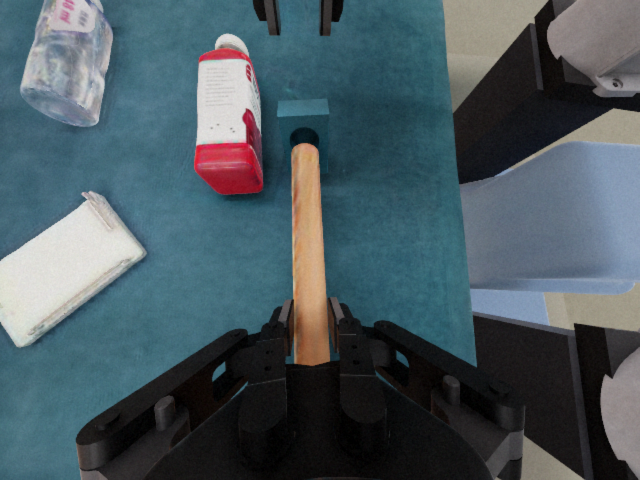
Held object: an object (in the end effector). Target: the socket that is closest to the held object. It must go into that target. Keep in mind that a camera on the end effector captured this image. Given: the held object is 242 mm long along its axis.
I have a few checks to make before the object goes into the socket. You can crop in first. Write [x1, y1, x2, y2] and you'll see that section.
[250, 110, 390, 250]
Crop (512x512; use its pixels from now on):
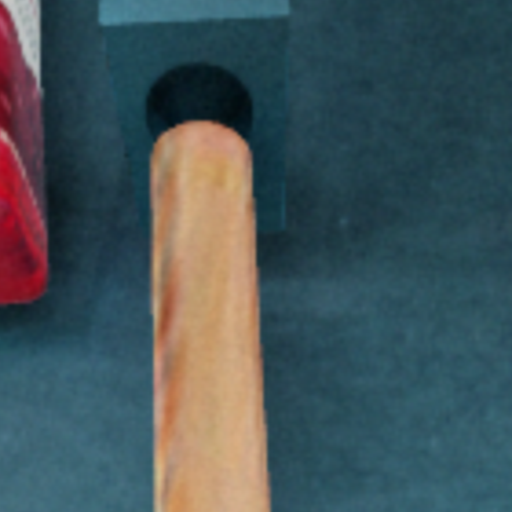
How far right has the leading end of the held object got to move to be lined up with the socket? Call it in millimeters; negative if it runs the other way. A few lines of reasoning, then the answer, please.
Leading end at [201, 154], socket at [199, 115]
Gap along the axis ≈ 13.4 mm
Pushed straight in, it lands at [199, 121]
Its miss has a component of 0.3 px right
Scale that way ≈ 3.67 px/mm
Offset = 0.3 / 3.67 = 0.1 mm
=> -0.1
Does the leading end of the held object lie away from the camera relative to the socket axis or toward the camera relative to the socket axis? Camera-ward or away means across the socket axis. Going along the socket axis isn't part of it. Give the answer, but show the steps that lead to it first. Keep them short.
Leading end at [201, 154], socket at [199, 115]
Gap along the axis ≈ 13.4 mm
Pushed straight in, it lands at [199, 121]
Its miss has a component of 5.7 px away from the camera
Scale that way ≈ 3.29 px/mm
Offset = 5.7 / 3.29 = 1.7 mm
=> away
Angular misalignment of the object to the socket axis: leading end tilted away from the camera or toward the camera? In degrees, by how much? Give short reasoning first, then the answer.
If it were straight, the object would be seen about 39° from end-on
It's seen about 50° from end-on
Its rear end leans 50 - 39 = 11° away from the camera, so its leading end points toward the camera
=> toward, 11 degrees
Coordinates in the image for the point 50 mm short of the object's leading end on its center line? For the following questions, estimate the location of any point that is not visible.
[207, 325]
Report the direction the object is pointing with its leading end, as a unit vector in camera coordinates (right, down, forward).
[-0.05, -0.96, 0.27]
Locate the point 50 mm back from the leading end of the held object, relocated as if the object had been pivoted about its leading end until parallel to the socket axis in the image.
[206, 301]
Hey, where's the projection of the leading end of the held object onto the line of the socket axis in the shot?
[200, 149]
